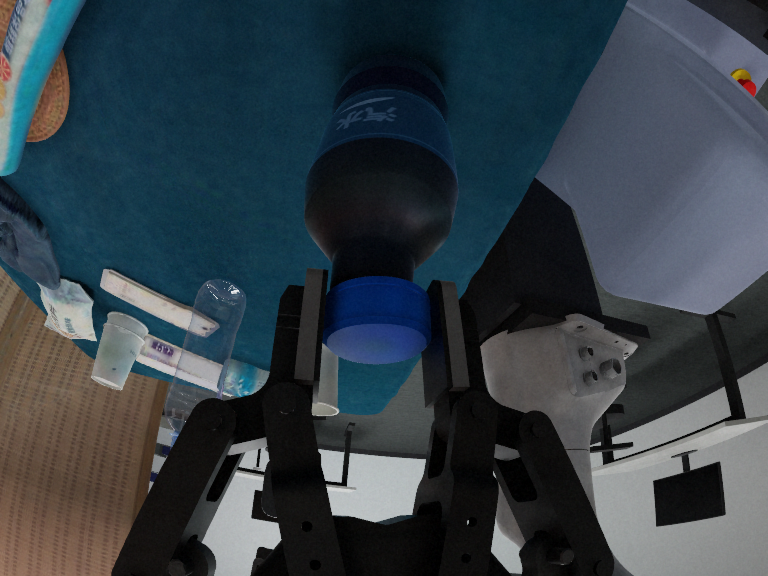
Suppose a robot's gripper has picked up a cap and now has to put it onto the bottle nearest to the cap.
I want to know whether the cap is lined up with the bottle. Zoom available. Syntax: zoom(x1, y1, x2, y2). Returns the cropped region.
zoom(290, 200, 450, 360)
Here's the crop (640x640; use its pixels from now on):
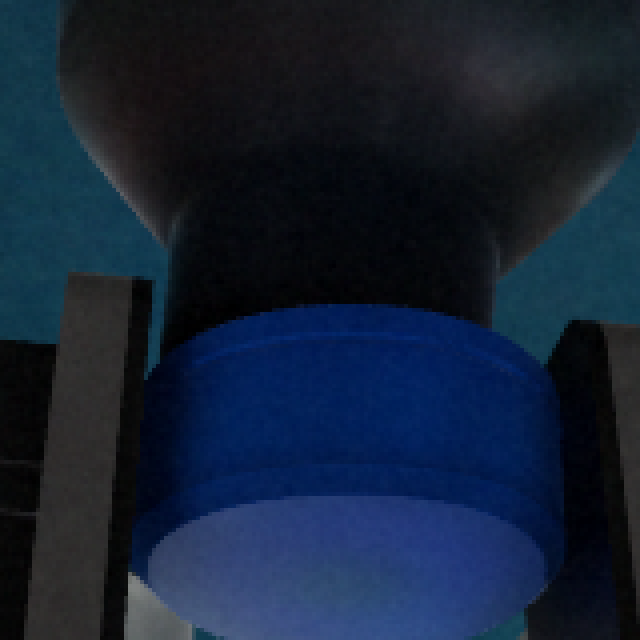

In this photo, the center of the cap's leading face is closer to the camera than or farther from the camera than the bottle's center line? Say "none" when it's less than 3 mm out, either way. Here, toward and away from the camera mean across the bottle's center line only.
none

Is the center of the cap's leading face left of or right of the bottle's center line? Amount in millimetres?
2.4 mm right

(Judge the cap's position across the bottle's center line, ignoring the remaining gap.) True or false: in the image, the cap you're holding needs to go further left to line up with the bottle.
True

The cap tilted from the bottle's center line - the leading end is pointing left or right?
Left

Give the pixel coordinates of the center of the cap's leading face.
[348, 417]

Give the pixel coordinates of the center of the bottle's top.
[320, 393]

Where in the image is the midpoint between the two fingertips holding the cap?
[349, 420]

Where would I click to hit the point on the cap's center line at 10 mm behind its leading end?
[350, 526]

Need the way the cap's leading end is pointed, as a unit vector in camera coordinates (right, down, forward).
[-0.02, -0.83, 0.56]

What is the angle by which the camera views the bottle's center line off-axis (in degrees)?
58.2

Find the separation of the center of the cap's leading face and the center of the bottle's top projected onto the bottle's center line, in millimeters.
3.3

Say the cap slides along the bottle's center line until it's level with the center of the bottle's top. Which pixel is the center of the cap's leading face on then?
[350, 384]
